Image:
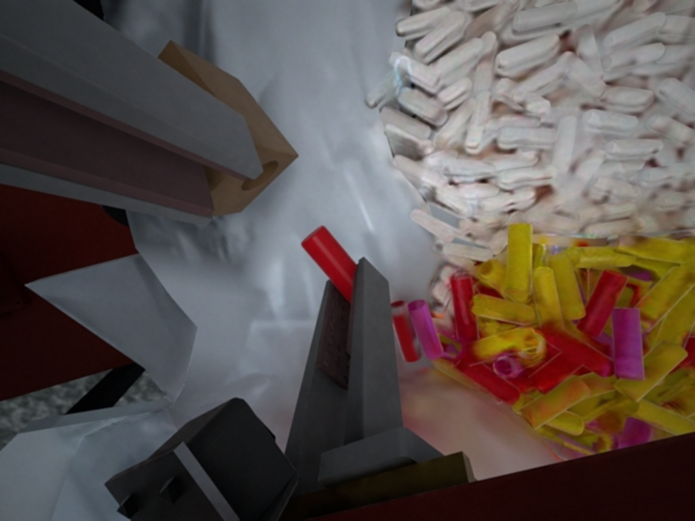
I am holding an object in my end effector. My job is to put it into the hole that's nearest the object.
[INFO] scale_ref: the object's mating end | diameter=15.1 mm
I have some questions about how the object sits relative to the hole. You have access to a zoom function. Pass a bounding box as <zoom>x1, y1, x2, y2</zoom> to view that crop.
<zoom>160, 100, 370, 310</zoom>
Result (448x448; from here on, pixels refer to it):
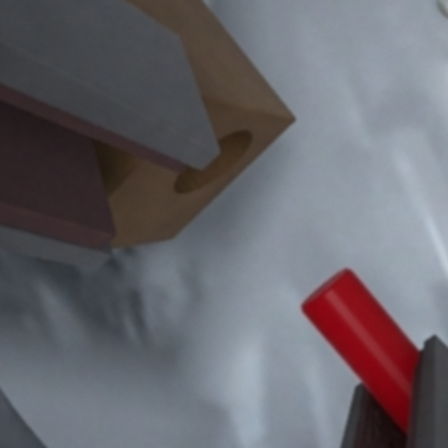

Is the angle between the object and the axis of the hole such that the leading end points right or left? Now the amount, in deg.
left, 1°

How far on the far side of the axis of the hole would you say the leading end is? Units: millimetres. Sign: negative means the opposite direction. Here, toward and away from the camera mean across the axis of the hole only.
11.5

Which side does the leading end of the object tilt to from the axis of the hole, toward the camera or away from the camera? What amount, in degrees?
toward, 11°

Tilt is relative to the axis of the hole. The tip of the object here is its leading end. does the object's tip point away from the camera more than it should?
no

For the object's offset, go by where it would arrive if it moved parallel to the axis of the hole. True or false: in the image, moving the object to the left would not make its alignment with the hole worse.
True

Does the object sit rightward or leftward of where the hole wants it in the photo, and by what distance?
Rightward, 1.7 mm

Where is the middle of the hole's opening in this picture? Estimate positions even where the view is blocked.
(213, 162)

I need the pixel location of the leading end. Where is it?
(323, 286)

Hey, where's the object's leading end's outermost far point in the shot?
(321, 284)

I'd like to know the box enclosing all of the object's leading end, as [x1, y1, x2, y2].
[298, 265, 349, 308]

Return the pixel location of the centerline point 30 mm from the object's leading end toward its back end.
(405, 383)

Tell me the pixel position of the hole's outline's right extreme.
(252, 133)

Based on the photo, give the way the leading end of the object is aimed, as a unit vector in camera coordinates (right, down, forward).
[-0.62, -0.75, -0.24]

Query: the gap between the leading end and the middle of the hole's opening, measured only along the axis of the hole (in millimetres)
33.2 mm

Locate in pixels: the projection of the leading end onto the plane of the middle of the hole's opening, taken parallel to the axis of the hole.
(230, 170)

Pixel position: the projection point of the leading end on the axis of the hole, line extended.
(314, 288)

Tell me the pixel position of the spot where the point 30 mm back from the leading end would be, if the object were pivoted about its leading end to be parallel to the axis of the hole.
(406, 389)
